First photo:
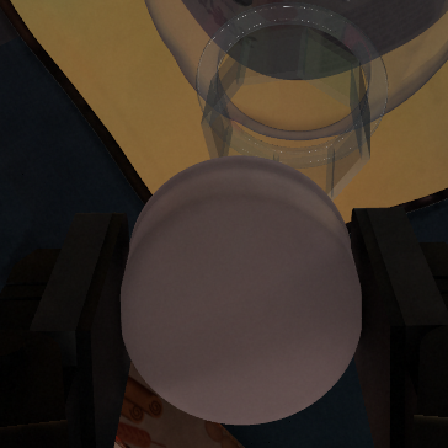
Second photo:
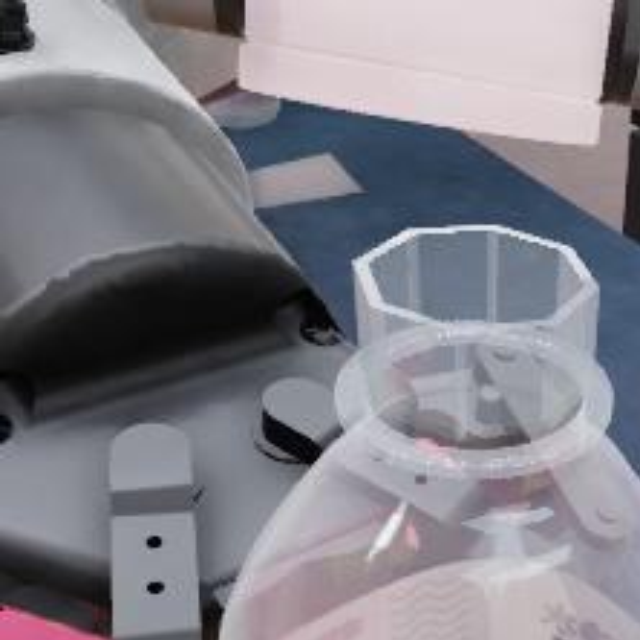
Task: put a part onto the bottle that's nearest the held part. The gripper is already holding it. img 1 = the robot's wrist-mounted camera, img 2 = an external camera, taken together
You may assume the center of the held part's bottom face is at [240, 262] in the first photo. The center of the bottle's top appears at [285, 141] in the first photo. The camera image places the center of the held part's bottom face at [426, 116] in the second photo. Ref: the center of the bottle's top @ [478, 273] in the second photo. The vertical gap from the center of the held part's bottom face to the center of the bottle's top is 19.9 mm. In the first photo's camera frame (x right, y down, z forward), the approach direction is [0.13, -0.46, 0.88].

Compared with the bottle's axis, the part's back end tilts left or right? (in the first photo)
Right
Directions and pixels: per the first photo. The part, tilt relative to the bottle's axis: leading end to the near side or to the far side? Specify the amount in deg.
Far side, 18°
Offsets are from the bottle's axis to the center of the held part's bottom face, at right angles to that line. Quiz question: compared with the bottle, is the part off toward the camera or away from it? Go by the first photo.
Away from it
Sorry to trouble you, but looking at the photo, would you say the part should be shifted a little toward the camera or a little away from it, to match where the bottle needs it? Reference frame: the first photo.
toward
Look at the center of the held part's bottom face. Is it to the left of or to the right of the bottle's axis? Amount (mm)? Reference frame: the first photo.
Left, 4 mm
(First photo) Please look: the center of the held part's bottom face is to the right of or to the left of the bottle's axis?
Left
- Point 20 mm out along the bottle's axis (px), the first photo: [274, 224]
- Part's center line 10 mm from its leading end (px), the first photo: [240, 292]
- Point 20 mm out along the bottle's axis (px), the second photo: [476, 92]
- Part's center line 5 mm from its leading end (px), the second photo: [430, 60]
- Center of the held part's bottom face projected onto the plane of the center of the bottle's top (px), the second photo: [432, 305]
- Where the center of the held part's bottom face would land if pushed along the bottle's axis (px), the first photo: [253, 178]
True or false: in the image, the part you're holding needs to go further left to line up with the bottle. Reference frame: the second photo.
False
